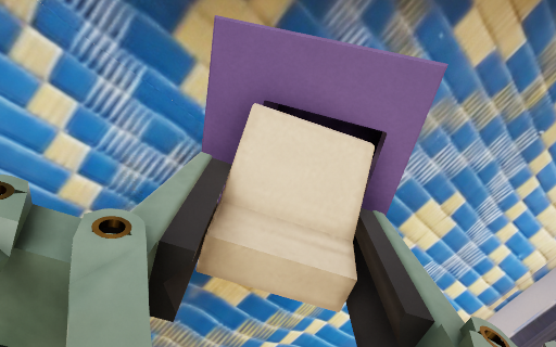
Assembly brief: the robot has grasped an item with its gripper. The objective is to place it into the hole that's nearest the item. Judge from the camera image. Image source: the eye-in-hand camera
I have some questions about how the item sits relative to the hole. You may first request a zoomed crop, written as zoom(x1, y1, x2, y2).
zoom(190, 30, 470, 310)
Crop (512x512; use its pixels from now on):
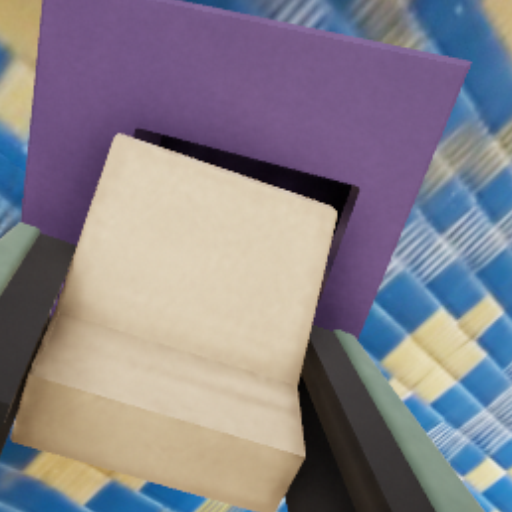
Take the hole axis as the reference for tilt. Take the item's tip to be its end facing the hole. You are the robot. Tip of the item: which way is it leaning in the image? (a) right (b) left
b
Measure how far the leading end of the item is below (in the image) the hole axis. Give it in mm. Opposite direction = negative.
-0.5
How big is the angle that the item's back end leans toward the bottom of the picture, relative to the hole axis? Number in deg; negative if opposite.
+1
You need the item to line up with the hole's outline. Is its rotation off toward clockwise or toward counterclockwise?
It's off toward clockwise.
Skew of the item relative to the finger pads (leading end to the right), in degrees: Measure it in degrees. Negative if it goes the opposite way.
+2
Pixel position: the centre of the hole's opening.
[215, 260]
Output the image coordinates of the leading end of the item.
[188, 271]
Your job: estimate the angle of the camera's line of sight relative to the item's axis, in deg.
22°
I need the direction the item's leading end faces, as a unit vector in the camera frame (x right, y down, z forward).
[0.03, -0.37, 0.93]
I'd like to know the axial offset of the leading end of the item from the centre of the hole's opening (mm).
9.9 mm
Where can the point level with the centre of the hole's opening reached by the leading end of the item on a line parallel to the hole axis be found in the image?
[199, 256]
